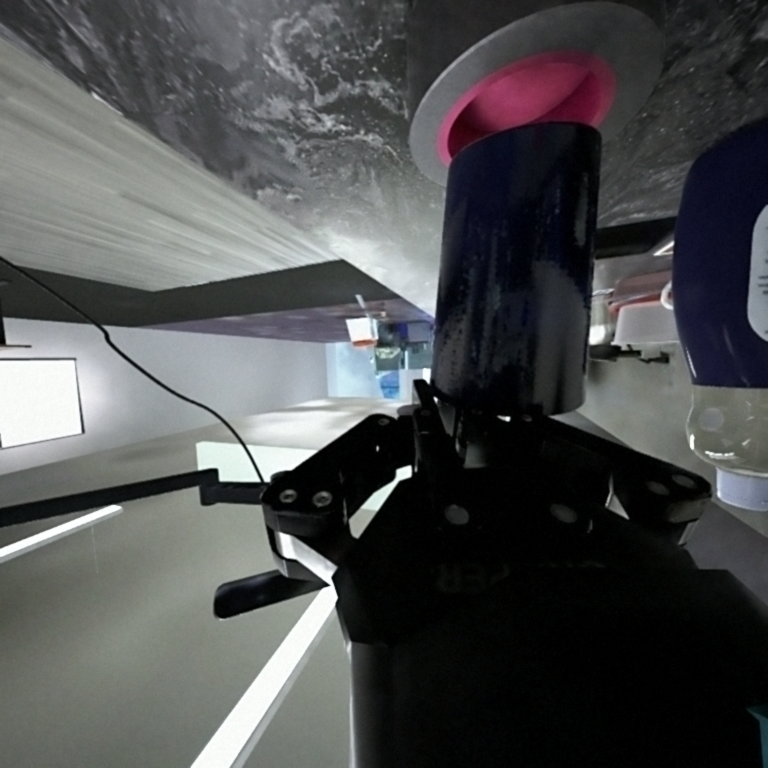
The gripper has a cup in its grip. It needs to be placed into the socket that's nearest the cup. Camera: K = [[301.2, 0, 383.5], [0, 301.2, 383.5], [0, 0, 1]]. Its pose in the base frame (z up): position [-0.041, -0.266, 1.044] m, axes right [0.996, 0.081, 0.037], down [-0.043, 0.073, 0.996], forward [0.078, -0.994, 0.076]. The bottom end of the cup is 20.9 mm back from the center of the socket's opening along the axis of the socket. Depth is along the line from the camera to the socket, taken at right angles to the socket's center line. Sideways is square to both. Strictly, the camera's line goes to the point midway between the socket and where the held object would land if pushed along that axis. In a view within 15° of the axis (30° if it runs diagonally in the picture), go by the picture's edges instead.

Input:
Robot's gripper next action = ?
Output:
Swing the cup's tail end 5° right and 12° closer to the camera, pivoting on its leading end. Move the cup 16.6 mm farther from the camera. Then guide it straight in.
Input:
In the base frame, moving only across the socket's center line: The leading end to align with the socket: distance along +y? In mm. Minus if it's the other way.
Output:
-14.9
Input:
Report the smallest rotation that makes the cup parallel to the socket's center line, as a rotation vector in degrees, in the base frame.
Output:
[-13, -1, 0]
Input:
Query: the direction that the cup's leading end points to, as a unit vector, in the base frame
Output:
[-0.02, 0.22, -0.98]
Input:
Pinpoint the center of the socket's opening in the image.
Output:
(517,131)
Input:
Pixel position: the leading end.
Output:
(518,155)
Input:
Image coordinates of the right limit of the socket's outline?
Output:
(600,104)
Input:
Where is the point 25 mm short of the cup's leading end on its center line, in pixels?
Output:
(513,219)
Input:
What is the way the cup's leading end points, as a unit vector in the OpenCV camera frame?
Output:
[-0.04, -0.96, -0.29]
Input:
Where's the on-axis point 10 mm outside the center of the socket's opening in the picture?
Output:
(517,153)
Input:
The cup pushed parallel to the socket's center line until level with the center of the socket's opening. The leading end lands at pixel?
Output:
(518,104)
